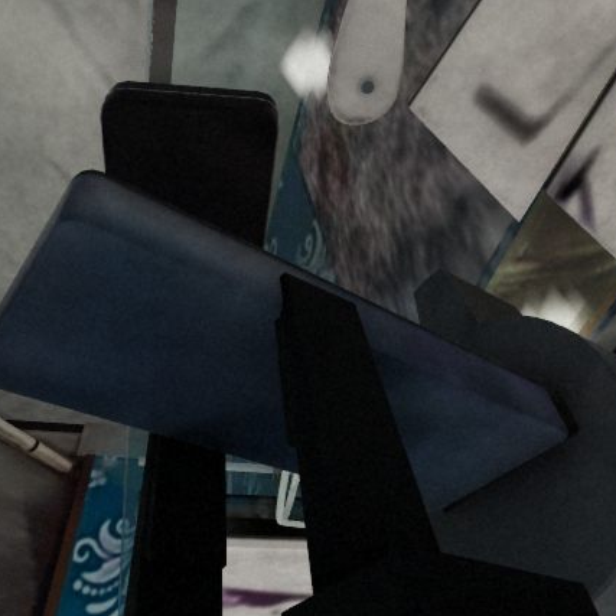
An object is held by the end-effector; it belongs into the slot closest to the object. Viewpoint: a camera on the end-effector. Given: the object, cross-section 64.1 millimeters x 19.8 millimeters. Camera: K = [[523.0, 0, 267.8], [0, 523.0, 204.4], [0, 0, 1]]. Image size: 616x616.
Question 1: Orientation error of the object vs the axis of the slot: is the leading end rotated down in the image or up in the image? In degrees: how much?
0°
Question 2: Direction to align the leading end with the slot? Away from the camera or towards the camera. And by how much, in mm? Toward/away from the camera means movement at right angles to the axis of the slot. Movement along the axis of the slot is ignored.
away, 2 mm
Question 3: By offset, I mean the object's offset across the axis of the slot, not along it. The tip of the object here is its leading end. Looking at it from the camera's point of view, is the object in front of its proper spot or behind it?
front
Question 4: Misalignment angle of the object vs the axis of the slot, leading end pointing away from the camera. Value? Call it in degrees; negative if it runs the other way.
4
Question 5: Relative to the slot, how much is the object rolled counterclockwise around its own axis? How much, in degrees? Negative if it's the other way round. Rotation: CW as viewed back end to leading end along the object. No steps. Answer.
-1
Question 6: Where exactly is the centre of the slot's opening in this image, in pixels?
[495, 448]
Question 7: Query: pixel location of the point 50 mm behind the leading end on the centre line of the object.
[390, 415]
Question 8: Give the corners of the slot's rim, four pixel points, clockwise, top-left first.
[427, 461], [550, 376], [581, 430], [443, 515]
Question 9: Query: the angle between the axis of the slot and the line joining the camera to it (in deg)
41°
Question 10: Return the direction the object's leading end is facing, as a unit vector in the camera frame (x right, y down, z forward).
[0.81, 0.43, 0.39]
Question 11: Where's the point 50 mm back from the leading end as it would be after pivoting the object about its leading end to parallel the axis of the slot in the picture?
[384, 412]
